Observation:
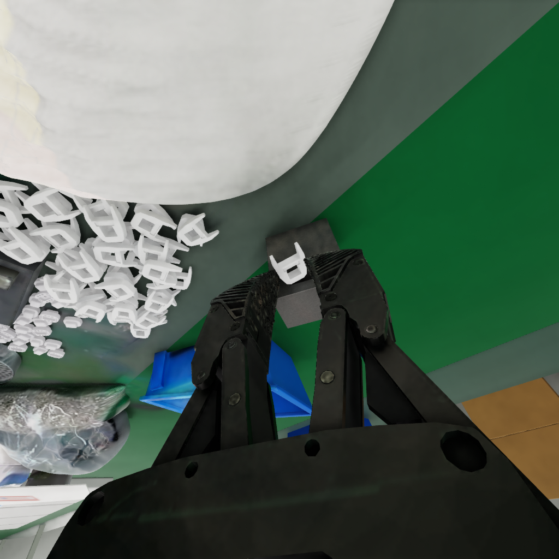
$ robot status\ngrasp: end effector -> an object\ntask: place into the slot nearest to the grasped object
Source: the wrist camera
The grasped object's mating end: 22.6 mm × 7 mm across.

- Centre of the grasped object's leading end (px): [296, 278]
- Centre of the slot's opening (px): [302, 276]
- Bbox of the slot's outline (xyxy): [286, 267, 320, 286]
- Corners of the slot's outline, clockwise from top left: [286, 277], [317, 267], [320, 276], [287, 286]
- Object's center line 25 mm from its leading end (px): [286, 256]
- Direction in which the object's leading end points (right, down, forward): [0.30, 0.59, 0.75]
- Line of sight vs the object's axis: 40 degrees
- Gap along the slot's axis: 1.5 mm
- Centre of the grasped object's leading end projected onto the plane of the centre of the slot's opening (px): [296, 279]
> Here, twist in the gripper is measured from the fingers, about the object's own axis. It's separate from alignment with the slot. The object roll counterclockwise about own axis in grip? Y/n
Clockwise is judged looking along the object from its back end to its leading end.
Yes
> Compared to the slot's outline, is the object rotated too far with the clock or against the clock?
against
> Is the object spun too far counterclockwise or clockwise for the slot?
Counterclockwise
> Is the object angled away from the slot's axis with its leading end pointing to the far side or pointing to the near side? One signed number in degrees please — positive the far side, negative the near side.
4
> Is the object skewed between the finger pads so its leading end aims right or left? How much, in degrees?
Left, 3 degrees
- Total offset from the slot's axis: 5.1 mm
